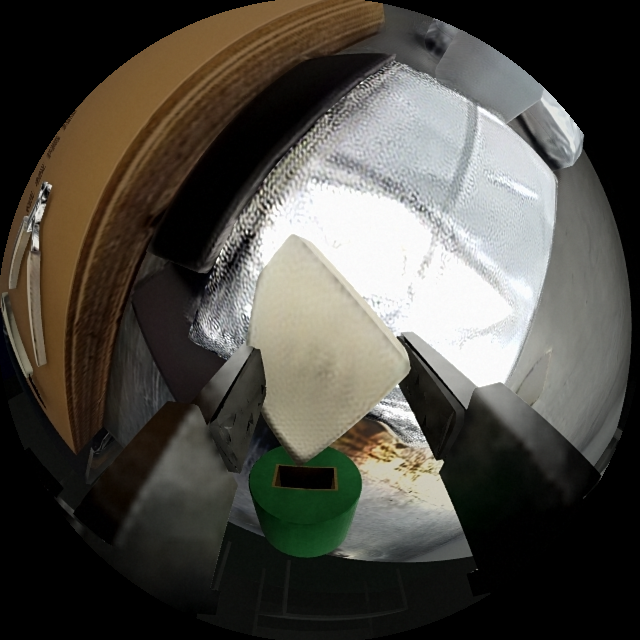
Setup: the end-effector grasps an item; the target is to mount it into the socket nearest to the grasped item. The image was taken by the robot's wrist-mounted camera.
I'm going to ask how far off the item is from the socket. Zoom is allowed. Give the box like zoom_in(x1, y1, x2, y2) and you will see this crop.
zoom_in(120, 240, 460, 580)
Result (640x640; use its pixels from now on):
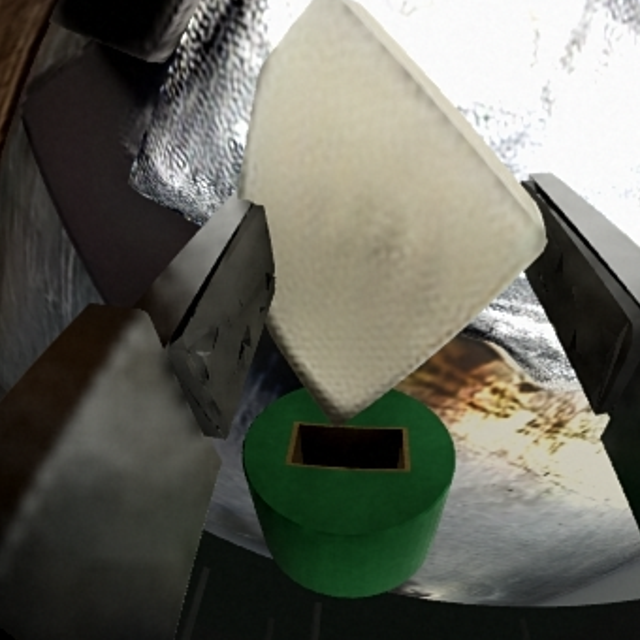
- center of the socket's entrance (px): (349, 447)
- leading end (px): (346, 409)
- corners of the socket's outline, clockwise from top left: (298, 423), (402, 429), (404, 469), (290, 463)
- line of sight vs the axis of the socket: 39 degrees
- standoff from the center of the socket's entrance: 0.013 m
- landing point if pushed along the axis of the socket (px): (346, 447)
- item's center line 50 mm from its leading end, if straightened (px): (350, 173)
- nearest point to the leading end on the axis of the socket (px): (349, 408)
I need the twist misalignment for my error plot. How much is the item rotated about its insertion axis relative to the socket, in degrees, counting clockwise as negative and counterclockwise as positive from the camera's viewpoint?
-19°
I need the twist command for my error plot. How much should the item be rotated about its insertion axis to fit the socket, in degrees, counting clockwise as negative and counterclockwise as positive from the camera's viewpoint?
19°
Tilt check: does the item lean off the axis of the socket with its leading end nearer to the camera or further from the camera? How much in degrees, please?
0 degrees
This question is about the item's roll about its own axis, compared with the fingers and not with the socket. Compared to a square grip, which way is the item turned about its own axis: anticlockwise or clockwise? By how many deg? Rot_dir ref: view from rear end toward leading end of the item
clockwise, 18 degrees
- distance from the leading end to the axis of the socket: 0.001 m
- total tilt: 0 degrees
